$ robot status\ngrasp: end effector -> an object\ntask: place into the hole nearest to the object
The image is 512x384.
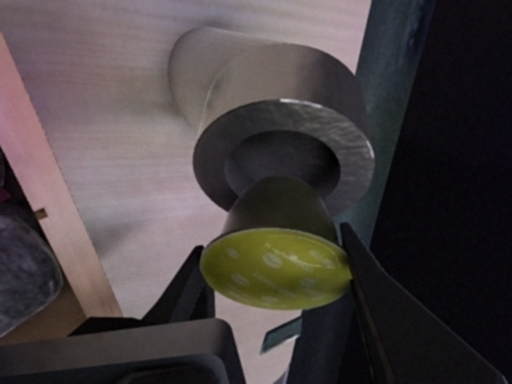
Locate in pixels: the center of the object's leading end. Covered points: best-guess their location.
(280, 198)
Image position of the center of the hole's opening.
(281, 174)
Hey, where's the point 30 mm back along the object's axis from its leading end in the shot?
(277, 262)
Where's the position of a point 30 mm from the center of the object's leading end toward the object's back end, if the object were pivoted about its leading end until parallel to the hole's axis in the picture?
(277, 263)
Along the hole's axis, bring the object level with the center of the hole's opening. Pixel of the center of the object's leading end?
(281, 189)
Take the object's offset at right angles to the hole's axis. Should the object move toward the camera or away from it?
toward
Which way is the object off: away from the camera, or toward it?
away
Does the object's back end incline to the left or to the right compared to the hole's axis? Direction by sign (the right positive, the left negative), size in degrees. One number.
-1
